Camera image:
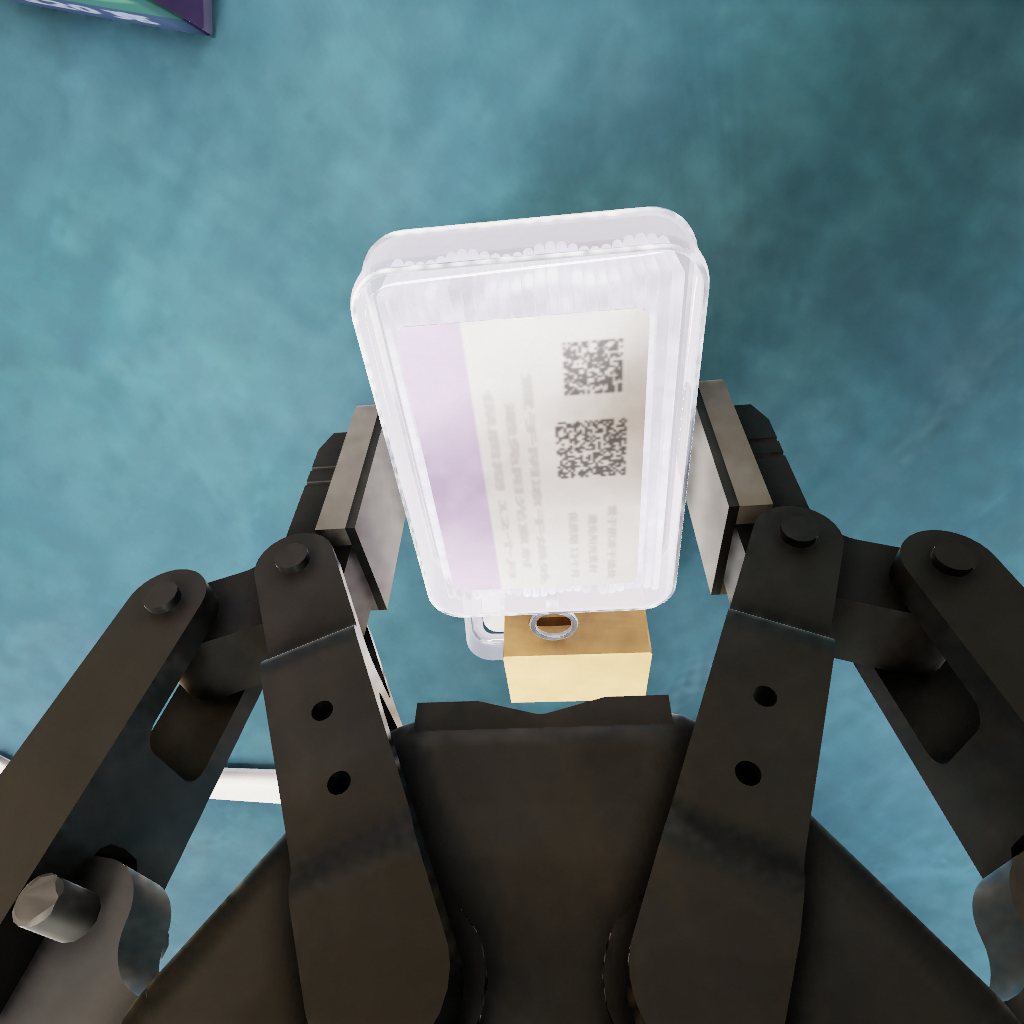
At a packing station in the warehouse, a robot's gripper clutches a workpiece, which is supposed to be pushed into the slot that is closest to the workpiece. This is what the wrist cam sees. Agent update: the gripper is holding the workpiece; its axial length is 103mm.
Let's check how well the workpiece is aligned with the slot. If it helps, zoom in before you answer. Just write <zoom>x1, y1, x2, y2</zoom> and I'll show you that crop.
<zoom>480, 510, 660, 690</zoom>
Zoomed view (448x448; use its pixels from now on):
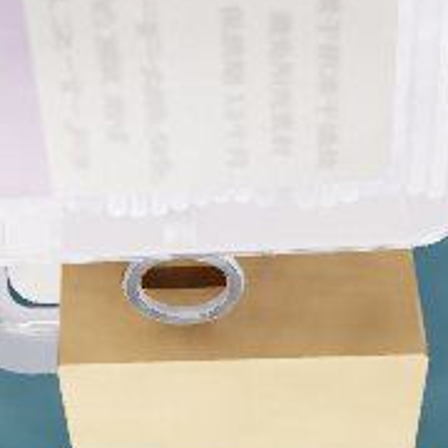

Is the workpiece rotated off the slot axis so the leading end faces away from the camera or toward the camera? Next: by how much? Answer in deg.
toward, 7 deg

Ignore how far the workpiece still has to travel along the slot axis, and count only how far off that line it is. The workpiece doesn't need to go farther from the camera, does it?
Yes, it does.

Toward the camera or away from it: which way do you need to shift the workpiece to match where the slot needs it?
Away
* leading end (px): [186, 321]
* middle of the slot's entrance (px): [181, 277]
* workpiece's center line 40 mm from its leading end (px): [164, 44]
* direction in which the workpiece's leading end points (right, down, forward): [0.10, 0.75, 0.65]
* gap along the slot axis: 0.0012 m
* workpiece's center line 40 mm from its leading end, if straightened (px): [172, 83]
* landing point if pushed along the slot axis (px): [187, 326]
